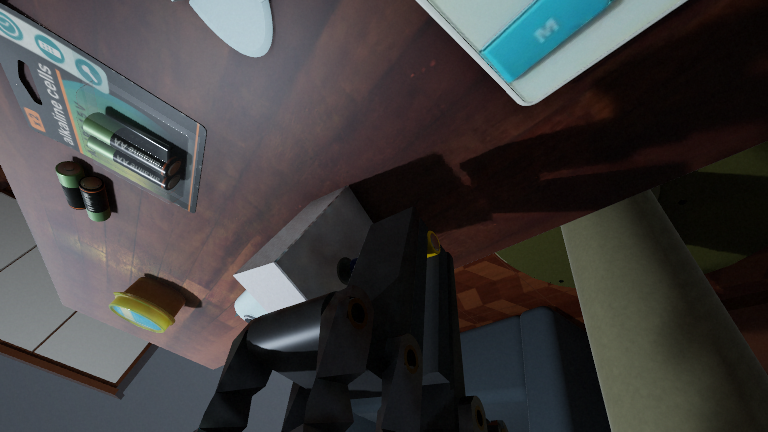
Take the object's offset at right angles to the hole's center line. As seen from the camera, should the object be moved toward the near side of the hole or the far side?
far
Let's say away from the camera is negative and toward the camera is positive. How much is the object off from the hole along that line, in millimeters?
+2.3 mm
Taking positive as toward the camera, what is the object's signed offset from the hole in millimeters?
+2.3 mm
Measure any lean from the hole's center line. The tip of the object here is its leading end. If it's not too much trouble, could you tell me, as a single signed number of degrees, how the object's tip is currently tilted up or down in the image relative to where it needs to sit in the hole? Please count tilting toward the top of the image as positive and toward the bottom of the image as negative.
-5°
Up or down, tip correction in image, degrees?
Up 5°
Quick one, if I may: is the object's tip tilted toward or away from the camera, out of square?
Toward
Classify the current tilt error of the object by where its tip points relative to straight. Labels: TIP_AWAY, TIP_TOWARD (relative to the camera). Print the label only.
TIP_TOWARD
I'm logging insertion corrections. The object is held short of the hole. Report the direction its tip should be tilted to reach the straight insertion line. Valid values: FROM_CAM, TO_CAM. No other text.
FROM_CAM
